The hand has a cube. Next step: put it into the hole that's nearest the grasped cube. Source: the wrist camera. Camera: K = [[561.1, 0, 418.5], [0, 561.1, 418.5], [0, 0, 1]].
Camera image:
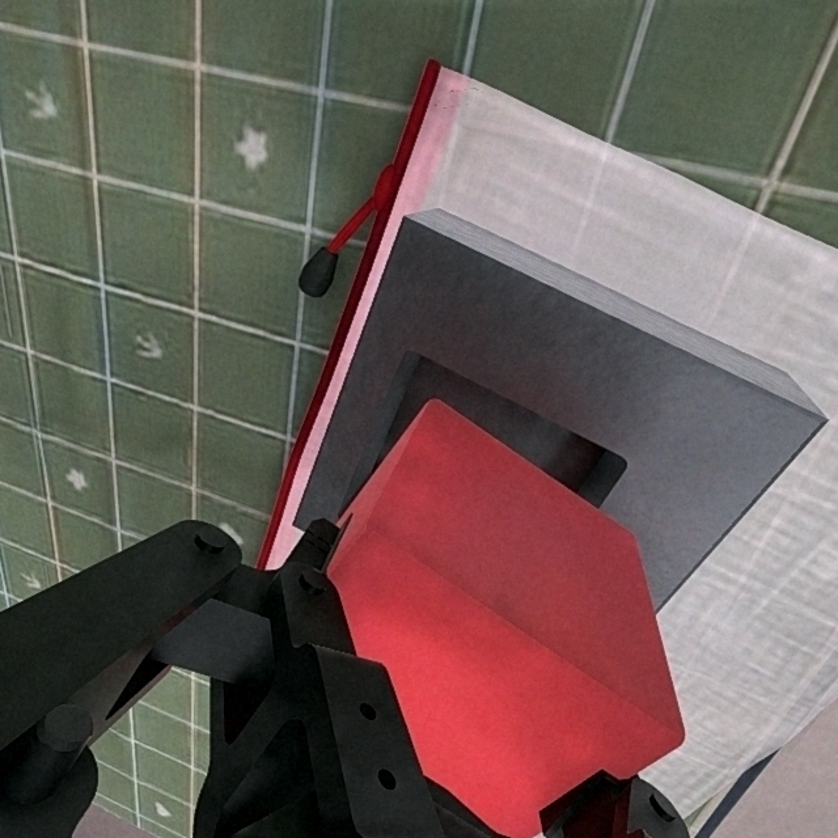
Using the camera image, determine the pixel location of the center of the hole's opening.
[466, 493]

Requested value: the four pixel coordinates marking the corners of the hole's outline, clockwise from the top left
[405, 346], [632, 461], [519, 619], [335, 518]

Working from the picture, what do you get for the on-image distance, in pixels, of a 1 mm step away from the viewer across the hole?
2.5

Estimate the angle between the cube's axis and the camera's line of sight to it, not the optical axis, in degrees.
36.5

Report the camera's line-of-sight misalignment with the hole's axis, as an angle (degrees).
33.0

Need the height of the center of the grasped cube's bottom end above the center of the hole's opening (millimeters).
20.3

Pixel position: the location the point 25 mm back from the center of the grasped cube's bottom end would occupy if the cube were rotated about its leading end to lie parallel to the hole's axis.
[446, 593]

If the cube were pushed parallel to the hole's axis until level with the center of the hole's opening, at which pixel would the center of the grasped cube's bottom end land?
[479, 506]

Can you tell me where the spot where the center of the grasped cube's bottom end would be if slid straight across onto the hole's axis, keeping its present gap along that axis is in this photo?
[452, 526]

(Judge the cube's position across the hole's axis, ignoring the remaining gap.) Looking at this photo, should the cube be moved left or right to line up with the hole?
It should be moved left.

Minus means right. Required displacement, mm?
5.8 mm

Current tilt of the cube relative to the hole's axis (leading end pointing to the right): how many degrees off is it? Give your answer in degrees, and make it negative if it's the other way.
-5.4

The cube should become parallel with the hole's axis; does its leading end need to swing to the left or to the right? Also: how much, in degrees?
5.4° right

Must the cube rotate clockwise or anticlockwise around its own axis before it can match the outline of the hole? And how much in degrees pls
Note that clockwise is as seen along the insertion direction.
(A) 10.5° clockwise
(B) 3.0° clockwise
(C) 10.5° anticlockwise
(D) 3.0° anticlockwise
C

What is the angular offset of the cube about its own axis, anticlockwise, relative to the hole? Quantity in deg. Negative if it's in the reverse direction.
-10.5

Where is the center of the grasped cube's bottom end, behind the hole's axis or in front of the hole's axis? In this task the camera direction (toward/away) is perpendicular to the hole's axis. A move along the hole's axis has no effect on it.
Behind

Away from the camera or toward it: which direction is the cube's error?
Away from the camera.

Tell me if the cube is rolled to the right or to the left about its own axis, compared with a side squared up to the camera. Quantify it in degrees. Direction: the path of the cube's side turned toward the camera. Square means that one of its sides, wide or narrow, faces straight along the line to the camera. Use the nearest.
25.2° right

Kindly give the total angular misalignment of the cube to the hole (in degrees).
5.6
